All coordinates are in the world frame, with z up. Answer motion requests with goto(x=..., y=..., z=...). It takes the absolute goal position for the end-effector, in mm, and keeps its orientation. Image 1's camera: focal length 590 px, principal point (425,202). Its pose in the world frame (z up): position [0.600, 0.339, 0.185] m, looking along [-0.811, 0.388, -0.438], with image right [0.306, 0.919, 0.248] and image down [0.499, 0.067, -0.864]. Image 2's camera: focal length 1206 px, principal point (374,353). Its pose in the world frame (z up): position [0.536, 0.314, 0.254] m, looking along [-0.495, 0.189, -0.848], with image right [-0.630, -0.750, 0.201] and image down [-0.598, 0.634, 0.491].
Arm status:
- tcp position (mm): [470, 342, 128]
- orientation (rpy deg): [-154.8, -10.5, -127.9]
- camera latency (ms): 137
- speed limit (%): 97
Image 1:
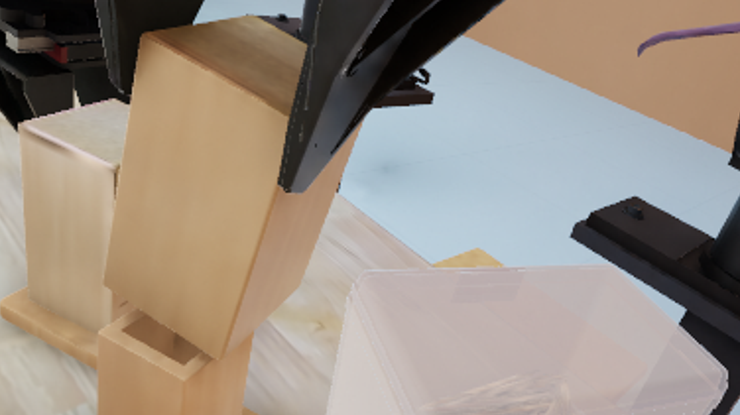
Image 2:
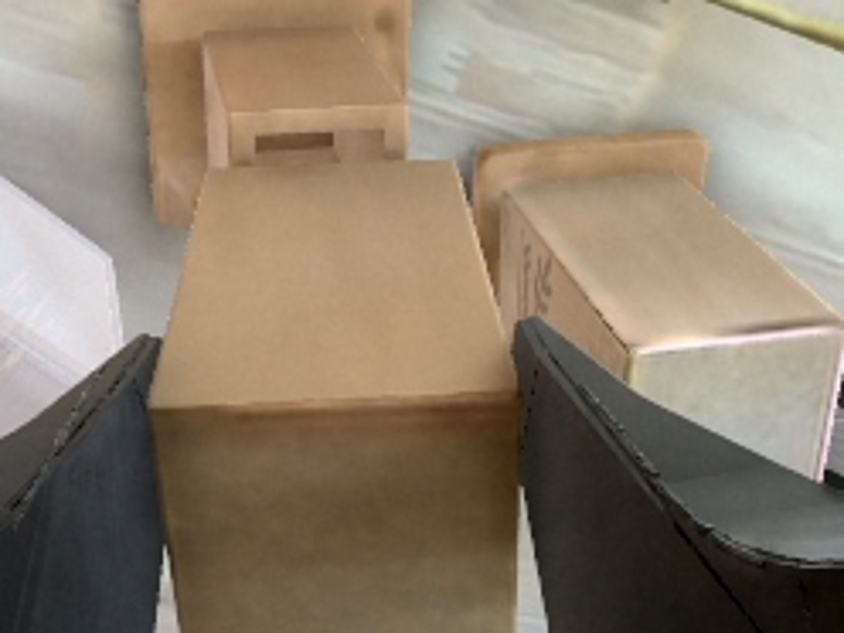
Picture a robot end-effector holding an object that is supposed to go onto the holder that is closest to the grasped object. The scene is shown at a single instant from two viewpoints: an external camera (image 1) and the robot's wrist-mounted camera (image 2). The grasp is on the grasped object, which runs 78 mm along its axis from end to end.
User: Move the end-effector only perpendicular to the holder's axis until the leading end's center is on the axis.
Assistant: goto(x=481, y=335, z=128)

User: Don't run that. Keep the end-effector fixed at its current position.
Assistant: goto(x=470, y=342, z=128)
